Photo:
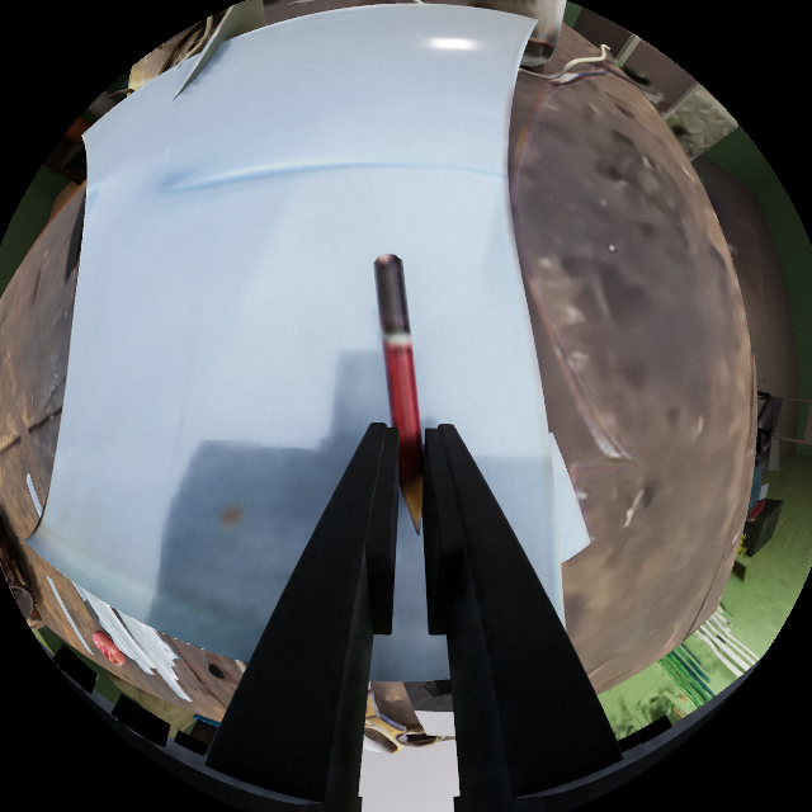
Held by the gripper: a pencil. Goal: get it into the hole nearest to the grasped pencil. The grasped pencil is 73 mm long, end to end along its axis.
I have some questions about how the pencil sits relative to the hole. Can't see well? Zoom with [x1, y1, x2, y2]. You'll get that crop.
[290, 380, 660, 750]
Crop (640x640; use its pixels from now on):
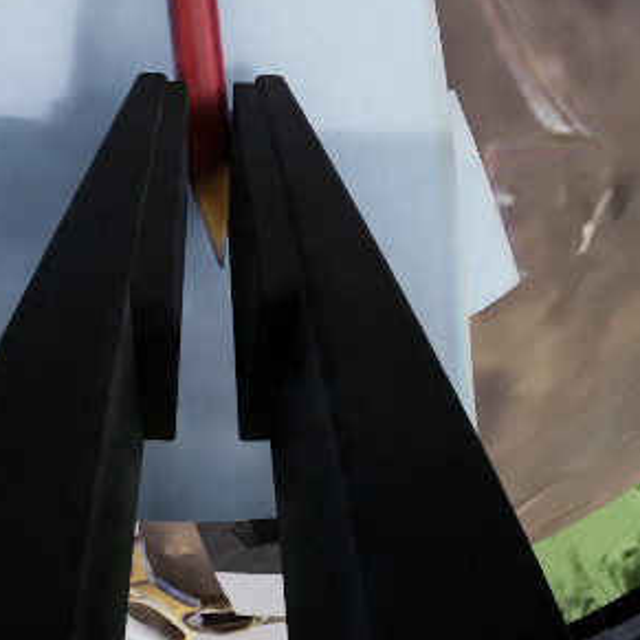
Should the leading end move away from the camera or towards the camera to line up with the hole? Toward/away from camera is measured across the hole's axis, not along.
away
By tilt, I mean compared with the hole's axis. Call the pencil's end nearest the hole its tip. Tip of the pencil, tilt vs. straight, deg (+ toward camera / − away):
-2°
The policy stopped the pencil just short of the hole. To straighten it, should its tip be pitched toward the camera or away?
Its tip should be pitched toward the camera.
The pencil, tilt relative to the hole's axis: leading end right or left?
left
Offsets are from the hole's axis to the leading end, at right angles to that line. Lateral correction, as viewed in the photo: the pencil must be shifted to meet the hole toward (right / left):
Left
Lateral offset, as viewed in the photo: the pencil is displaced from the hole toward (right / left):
Right
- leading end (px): (221, 267)
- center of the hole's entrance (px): (262, 526)
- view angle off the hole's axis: 33 deg
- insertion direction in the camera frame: [0.22, 0.97, 0.06]
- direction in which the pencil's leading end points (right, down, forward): [0.11, 0.99, 0.10]
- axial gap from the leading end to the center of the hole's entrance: 78.2 mm
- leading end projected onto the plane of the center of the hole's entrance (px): (288, 530)
